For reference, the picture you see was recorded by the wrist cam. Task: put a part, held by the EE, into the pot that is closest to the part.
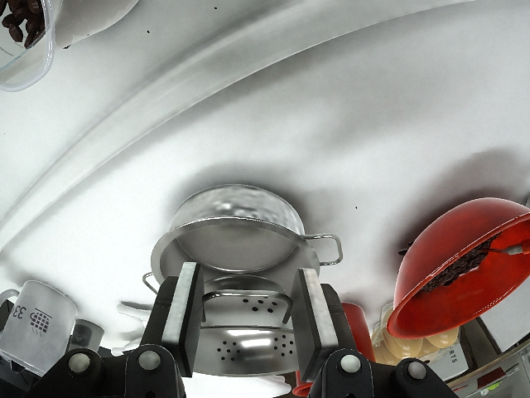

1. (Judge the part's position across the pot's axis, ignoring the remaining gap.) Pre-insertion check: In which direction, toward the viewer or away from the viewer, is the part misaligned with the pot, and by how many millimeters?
Away from the viewer, 16.3 mm

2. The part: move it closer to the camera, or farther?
Closer

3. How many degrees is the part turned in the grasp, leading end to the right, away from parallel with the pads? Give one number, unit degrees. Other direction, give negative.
-1

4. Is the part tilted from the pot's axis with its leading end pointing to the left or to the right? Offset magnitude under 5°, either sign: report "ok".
ok

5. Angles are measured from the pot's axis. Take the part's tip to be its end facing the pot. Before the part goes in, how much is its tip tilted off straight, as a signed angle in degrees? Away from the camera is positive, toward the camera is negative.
-2°

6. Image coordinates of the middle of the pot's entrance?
x=234, y=279

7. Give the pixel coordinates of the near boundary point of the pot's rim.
x=235, y=224

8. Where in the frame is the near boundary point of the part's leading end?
x=242, y=274

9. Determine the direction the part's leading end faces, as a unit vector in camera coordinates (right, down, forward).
[-0.05, -0.65, 0.76]

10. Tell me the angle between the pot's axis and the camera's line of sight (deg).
56°

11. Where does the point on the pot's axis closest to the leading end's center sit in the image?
x=234, y=284

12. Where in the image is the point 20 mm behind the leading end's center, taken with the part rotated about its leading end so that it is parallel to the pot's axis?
x=240, y=327

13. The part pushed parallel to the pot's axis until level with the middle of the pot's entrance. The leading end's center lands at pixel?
x=241, y=293
